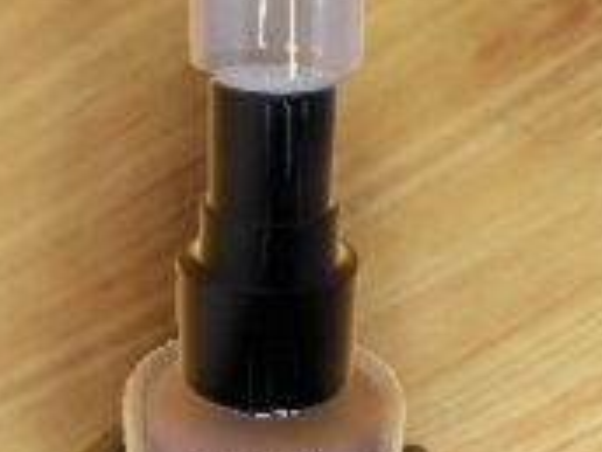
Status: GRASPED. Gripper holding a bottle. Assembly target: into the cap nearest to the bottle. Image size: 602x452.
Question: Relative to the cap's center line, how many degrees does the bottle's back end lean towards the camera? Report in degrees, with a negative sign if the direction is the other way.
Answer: -2
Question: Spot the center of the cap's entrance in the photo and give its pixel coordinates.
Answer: (276, 61)
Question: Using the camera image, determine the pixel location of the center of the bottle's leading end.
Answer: (274, 78)
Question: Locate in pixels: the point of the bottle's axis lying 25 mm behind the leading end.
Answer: (268, 279)
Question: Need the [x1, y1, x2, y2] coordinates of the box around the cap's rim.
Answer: [199, 47, 353, 77]
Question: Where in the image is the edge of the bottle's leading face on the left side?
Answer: (208, 75)
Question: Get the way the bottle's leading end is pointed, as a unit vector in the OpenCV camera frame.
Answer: [0.04, -0.90, -0.44]
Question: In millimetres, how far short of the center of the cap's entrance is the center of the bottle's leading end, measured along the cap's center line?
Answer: 1.4 mm
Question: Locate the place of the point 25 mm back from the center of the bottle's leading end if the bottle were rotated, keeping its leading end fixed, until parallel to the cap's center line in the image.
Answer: (270, 281)
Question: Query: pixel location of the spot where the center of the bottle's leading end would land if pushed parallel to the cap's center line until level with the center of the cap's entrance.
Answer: (274, 65)
